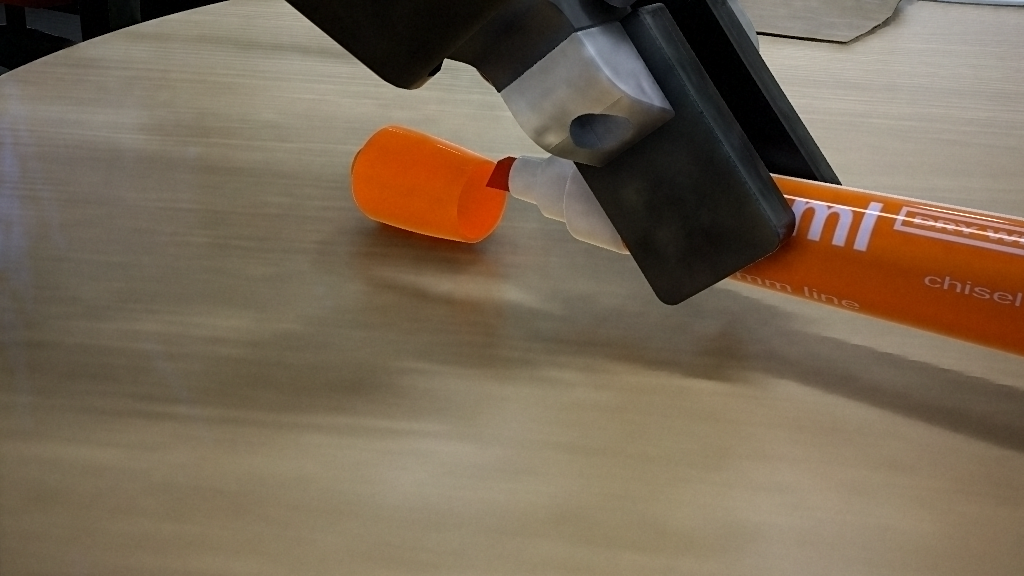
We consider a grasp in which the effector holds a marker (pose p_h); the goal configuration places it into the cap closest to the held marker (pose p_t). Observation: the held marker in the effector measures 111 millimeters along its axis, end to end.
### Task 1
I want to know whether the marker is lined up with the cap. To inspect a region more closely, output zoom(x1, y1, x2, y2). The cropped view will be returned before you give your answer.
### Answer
zoom(420, 70, 670, 320)
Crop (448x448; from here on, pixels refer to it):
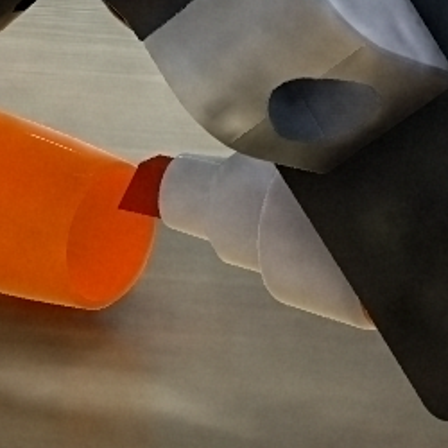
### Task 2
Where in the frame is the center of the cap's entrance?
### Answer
(110, 236)
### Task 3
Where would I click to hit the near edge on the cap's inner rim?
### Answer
(70, 225)
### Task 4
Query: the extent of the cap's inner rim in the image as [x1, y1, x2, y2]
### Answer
[66, 172, 150, 300]
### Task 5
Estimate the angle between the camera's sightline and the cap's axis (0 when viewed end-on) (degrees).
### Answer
53
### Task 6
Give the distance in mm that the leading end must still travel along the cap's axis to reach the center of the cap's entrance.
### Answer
2 mm
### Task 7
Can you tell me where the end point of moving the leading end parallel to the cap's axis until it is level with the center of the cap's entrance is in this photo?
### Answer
(112, 184)
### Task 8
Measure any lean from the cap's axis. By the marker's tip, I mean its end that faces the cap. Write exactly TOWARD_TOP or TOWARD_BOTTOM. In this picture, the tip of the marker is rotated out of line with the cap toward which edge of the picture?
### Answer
TOWARD_BOTTOM
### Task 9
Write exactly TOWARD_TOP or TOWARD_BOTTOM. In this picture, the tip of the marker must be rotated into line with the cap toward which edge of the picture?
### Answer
TOWARD_TOP
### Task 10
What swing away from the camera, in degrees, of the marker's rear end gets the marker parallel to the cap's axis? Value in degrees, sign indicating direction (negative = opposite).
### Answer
-4
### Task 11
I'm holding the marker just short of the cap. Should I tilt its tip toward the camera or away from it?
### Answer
Away from the camera.
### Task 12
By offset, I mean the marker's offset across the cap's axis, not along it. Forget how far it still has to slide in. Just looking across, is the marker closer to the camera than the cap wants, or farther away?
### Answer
closer
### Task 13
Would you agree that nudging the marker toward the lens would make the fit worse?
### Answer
Yes
